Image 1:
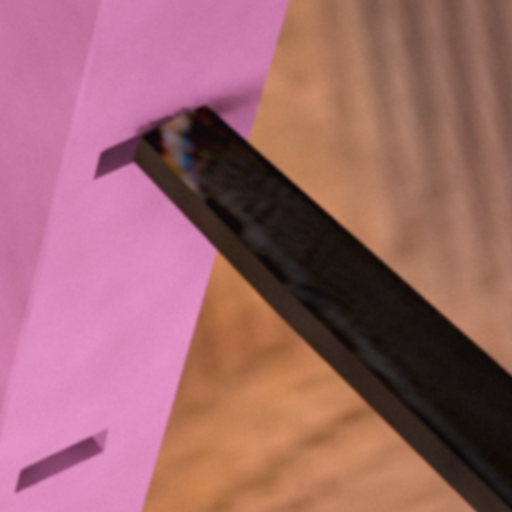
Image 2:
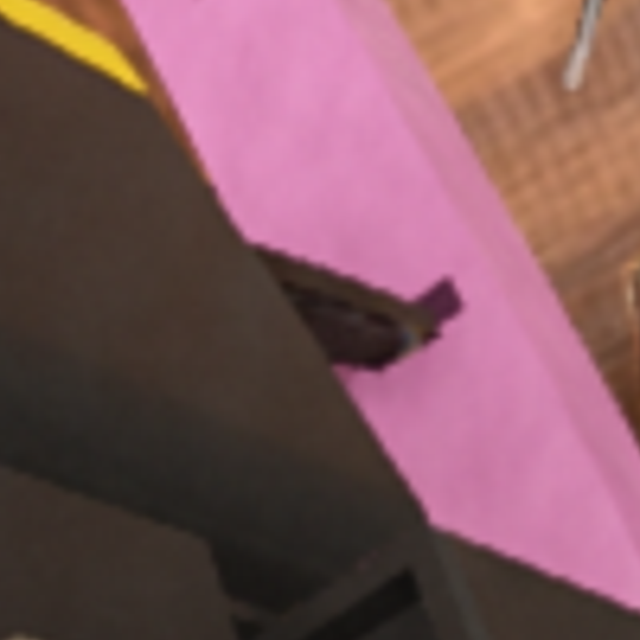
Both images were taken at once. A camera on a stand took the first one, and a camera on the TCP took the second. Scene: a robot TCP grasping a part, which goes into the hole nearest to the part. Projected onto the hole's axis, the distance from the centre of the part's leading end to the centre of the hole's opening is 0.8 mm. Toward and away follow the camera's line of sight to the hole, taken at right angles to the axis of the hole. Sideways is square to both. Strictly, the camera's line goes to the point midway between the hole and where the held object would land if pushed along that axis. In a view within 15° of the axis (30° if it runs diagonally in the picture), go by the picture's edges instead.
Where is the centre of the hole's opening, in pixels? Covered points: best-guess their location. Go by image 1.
(145,144)
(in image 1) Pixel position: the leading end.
(168,131)
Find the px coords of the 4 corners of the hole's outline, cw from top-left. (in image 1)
(100,151), (197,107), (189,137), (92,181)
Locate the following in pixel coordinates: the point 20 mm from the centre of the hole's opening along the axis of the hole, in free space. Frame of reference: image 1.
(260,292)
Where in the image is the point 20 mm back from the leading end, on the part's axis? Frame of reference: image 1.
(307,265)
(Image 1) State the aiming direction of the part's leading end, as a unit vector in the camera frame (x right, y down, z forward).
[-0.66, -0.65, 0.38]
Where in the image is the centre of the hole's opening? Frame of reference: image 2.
(415,320)
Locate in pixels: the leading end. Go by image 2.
(405,341)
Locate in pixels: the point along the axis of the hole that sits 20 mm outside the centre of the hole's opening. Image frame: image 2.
(330,270)
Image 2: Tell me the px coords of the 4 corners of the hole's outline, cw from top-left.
(364,331), (448,272), (467,308), (382,367)
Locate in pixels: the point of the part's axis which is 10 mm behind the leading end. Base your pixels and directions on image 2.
(355,327)
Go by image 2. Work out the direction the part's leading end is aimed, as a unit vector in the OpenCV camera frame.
[0.74, 0.20, 0.64]
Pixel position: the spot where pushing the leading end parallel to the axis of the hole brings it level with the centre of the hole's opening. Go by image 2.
(408,343)
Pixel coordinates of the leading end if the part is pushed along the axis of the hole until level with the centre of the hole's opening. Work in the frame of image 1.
(164,125)
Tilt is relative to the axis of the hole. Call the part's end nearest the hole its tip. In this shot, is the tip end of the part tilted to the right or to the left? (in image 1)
It's tilted to the left.
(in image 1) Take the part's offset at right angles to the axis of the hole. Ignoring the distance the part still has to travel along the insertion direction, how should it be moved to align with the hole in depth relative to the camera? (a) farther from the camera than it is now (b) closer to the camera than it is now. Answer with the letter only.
a
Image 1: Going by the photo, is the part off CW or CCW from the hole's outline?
It's off 8° CW.
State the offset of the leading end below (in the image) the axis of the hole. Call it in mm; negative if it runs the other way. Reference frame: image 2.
+3
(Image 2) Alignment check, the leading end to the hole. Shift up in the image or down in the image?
up
